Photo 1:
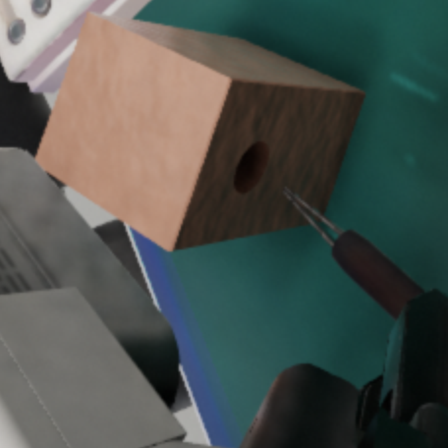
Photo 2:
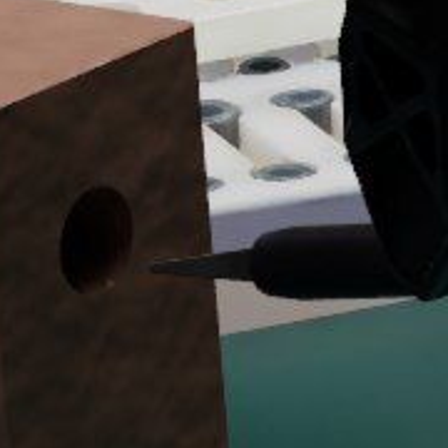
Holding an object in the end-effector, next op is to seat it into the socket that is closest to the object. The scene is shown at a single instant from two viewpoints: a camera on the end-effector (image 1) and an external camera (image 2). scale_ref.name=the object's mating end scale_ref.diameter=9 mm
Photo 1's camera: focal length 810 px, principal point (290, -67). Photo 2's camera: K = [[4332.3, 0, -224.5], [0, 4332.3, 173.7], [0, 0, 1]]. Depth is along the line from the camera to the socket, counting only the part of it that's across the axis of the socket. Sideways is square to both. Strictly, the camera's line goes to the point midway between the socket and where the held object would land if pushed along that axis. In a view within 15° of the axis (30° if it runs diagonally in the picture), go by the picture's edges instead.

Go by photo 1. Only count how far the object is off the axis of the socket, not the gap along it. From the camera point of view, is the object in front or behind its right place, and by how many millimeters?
Behind, 1.9 mm
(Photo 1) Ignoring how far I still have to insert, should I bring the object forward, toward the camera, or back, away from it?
I should bring it forward.
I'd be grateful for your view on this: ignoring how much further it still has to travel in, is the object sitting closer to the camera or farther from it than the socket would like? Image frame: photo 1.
farther
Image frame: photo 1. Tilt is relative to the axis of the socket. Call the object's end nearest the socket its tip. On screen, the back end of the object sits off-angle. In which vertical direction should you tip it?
Up
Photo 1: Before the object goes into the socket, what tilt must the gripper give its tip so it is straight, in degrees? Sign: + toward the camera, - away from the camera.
+11°
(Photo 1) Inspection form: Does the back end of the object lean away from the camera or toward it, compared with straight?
The back end leans 11° toward the camera.
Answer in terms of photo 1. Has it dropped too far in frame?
Yes
